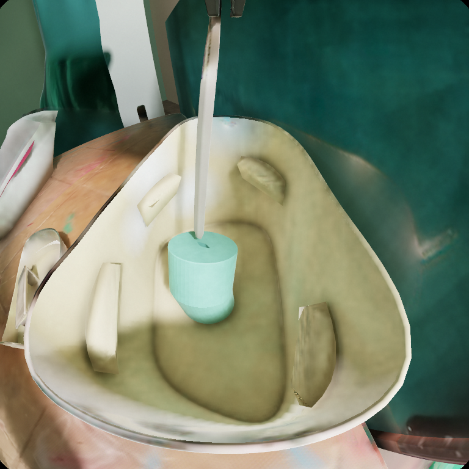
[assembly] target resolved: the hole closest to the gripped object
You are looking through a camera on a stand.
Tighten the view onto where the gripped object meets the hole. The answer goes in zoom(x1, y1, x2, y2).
zoom(150, 170, 250, 270)
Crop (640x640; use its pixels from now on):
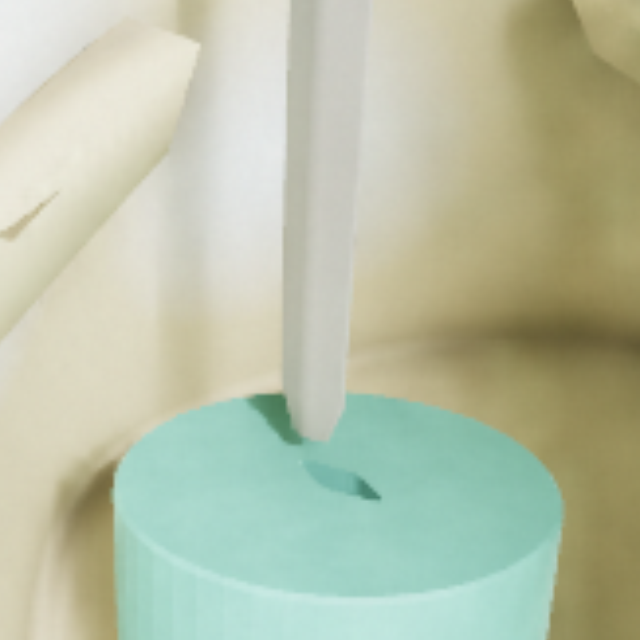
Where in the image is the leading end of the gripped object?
(309, 435)
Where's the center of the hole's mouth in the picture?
(339, 480)
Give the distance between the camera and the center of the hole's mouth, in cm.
14.6 cm
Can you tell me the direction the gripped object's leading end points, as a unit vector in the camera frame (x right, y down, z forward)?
[-0.10, 0.84, 0.53]
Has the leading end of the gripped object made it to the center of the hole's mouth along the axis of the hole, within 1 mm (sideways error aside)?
No
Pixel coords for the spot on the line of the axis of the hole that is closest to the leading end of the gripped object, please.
(341, 443)
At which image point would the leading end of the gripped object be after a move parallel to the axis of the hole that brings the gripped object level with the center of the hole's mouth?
(308, 471)
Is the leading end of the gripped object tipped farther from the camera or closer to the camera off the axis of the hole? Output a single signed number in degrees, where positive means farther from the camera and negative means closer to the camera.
8
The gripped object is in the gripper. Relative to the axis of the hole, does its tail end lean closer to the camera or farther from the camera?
Closer
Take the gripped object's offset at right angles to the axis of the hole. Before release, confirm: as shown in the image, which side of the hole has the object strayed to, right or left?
Left
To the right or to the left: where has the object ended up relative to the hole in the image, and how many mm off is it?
To the left, 3.2 mm
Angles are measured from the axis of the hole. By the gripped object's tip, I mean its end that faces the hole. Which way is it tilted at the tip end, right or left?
right
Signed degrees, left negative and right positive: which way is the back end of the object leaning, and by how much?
-2°
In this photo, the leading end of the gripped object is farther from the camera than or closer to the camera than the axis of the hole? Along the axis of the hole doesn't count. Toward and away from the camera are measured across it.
Farther
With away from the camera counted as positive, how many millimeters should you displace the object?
-1.5 mm
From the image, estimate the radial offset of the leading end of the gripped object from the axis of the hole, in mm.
3.6
